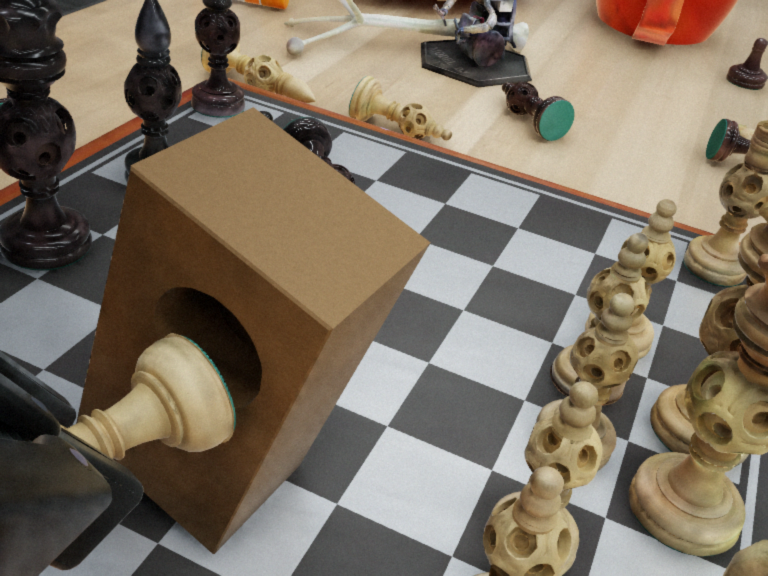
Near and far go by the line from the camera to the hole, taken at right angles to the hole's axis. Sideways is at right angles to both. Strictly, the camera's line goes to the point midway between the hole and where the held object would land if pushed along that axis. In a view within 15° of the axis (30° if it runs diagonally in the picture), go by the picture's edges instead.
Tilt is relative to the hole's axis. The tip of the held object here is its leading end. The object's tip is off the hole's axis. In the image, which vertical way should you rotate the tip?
Up
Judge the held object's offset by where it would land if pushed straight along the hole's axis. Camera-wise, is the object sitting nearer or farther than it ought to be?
farther
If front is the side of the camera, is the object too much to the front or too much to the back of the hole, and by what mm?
Too much to the back, 6 mm.
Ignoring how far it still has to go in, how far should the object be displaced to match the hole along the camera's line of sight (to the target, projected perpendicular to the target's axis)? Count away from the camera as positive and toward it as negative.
-6 mm
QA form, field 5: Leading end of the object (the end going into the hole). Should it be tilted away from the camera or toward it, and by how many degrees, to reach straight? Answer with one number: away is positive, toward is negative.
8.6°
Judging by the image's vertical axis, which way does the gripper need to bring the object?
Up
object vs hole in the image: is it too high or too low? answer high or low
low
